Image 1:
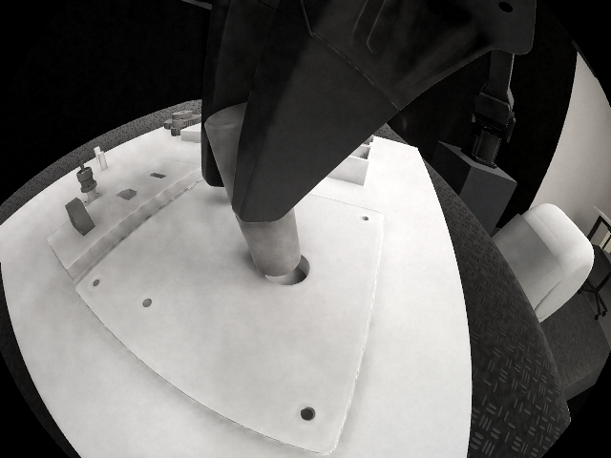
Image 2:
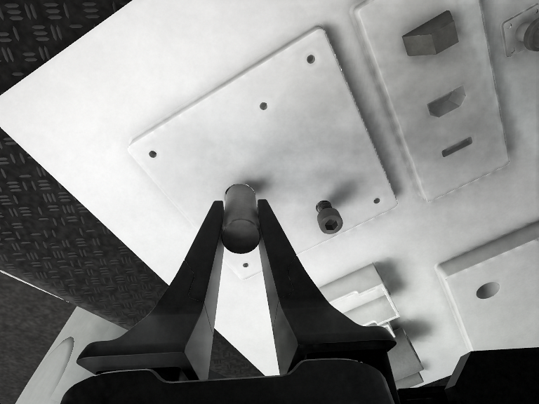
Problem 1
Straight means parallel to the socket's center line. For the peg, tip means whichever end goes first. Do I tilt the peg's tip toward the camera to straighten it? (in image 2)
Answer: Yes.

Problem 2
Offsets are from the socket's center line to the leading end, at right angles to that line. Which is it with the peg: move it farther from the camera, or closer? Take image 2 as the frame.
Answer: Move it farther from the camera, 4 mm.

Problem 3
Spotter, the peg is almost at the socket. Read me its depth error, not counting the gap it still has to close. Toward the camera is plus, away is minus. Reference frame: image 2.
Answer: +4 mm

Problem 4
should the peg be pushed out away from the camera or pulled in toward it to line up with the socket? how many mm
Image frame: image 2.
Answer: pushed out away from the camera, 4 mm
